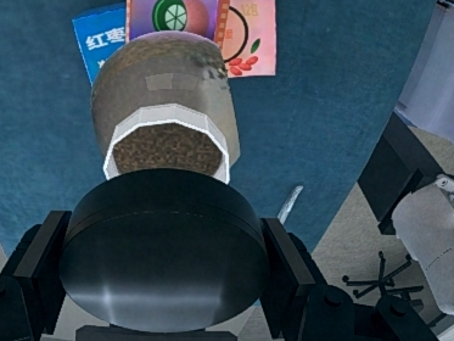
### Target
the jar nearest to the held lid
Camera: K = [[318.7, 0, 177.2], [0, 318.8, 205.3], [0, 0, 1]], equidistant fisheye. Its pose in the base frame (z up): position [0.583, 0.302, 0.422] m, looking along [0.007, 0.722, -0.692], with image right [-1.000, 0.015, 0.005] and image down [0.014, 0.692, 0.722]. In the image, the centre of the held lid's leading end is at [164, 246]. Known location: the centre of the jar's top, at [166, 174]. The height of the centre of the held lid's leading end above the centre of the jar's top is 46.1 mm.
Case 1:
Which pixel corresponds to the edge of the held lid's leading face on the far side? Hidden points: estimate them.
[163, 296]
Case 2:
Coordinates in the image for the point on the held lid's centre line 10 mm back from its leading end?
[164, 270]
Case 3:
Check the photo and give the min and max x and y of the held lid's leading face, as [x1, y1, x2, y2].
[68, 167, 259, 296]
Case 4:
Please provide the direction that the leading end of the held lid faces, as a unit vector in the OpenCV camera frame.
[-0.02, -0.67, 0.74]
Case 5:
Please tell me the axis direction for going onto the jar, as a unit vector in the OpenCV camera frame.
[-0.01, -0.72, 0.69]
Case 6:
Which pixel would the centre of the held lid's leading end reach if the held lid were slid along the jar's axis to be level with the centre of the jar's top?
[166, 160]
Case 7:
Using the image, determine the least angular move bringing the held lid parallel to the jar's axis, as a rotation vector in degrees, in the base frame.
[-4, 1, 0]
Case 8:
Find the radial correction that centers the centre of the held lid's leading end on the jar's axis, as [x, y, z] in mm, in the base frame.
[0.3, 7.9, 0.0]
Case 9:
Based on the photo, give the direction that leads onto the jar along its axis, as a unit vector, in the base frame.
[0.00, 0.00, -1.00]
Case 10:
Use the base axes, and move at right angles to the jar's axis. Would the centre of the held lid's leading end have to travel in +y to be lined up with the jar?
yes
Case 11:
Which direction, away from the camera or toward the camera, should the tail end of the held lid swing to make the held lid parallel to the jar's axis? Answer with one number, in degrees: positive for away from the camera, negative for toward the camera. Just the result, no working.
4
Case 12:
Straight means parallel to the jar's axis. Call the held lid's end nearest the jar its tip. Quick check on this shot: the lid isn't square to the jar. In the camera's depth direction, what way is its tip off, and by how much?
Away from the camera, 4°
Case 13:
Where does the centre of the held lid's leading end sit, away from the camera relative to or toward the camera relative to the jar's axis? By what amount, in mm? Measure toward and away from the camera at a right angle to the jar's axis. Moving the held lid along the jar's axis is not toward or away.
toward, 7.9 mm
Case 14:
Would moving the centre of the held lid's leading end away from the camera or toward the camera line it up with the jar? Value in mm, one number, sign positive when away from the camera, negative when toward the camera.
7.9
